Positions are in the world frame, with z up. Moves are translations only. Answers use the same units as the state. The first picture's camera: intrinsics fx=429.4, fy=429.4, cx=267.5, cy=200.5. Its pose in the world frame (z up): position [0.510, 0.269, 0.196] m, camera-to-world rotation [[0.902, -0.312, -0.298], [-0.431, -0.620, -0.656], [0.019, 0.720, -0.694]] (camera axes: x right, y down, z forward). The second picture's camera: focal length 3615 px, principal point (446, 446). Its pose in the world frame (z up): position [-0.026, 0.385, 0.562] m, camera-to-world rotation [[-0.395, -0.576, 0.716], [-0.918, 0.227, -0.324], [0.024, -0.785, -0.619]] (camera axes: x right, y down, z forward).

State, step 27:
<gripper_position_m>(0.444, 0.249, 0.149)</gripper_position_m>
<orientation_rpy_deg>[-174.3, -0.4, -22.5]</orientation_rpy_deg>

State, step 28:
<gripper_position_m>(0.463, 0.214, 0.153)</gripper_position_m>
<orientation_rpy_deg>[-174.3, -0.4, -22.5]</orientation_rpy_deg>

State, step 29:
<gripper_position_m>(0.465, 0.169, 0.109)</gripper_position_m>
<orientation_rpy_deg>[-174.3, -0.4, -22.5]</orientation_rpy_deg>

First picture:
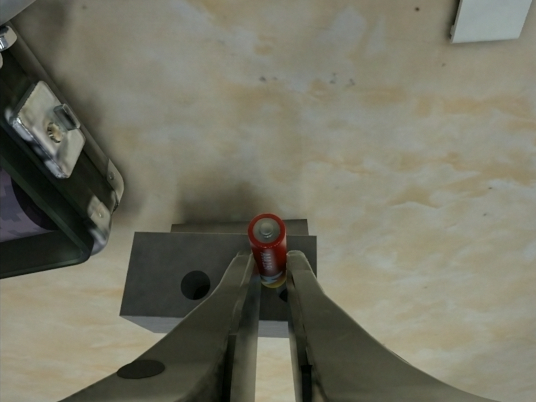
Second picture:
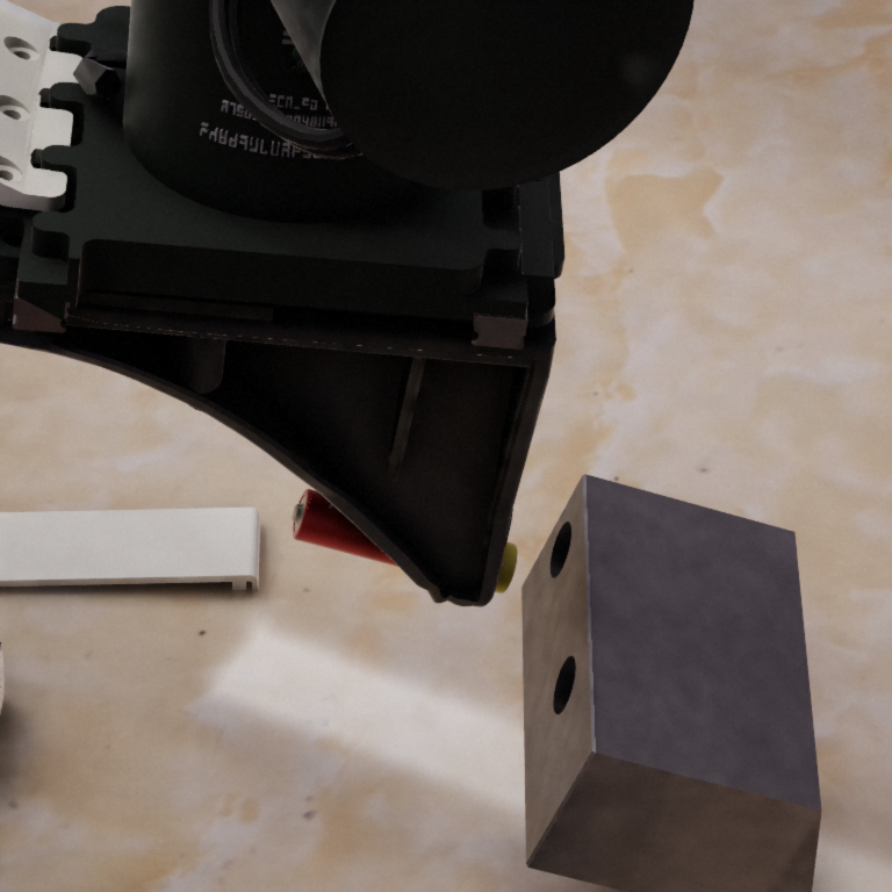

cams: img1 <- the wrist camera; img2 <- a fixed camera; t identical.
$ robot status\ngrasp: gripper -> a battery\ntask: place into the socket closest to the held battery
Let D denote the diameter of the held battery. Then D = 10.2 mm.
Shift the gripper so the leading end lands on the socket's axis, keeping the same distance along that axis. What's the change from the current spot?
(0.006, -0.003, 0.003)
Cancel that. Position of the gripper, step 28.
(0.463, 0.214, 0.153)
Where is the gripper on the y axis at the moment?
0.169
